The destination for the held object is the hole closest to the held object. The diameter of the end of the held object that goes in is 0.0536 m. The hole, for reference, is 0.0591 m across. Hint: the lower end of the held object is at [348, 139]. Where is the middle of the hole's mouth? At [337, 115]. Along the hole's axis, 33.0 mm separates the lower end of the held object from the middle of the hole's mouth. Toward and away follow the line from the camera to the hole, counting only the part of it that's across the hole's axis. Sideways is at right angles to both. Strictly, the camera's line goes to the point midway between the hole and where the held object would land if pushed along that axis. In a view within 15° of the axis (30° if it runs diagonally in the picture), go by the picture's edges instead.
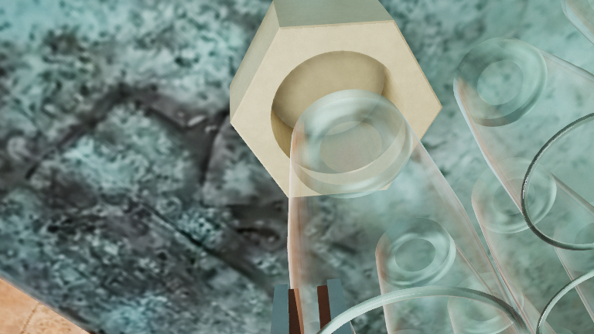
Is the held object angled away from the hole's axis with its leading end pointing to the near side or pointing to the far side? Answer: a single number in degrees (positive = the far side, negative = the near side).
-7
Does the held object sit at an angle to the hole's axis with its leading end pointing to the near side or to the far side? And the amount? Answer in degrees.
7° to the near side
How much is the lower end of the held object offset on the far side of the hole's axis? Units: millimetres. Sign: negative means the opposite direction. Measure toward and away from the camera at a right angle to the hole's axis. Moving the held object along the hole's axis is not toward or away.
-4.8
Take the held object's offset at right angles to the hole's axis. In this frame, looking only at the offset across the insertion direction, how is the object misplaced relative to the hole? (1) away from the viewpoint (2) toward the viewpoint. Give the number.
2
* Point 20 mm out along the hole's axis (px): [345, 135]
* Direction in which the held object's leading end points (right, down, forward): [-0.10, -0.59, 0.80]
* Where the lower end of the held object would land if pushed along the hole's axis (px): [335, 105]
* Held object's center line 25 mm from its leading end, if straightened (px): [360, 170]
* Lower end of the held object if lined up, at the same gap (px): [350, 150]
